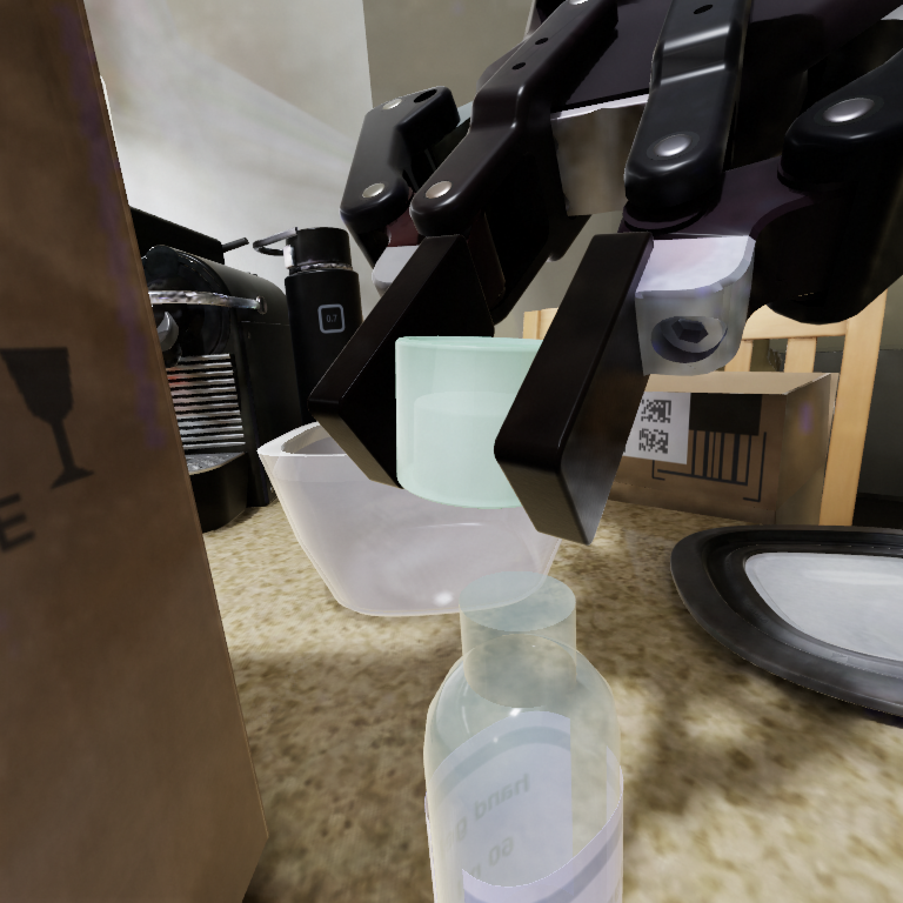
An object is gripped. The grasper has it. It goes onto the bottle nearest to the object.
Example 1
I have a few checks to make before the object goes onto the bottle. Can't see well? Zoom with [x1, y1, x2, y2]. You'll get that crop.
[200, 210, 700, 710]
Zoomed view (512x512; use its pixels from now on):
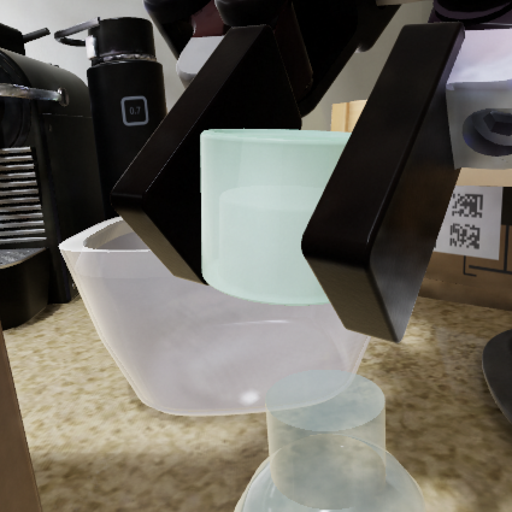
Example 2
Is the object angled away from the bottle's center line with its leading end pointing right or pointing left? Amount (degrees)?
6° left
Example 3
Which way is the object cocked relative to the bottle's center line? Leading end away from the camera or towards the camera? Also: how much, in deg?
2° away
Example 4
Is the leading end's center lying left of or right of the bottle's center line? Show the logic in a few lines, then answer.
Leading end at (285, 275), bottle at (324, 396)
Gap along the axis ≈ 21.3 mm
Pushed straight on, it lands at (293, 406)
Its miss has a component of 31.1 px left
Scale that way ≈ 6.33 px/mm
Offset = 31.1 / 6.33 = 4.9 mm
Answer: left
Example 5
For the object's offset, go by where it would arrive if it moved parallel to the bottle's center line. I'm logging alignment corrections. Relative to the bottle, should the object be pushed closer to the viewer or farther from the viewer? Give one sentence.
It should be pushed farther from the viewer.
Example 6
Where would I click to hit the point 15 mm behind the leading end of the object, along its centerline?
(290, 173)
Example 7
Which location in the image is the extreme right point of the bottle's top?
(384, 395)
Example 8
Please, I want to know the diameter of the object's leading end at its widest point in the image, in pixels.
168
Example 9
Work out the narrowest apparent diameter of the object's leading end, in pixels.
55
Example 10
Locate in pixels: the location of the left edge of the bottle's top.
(264, 398)
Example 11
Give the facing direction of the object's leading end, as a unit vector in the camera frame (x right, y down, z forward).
[-0.03, 0.96, 0.27]
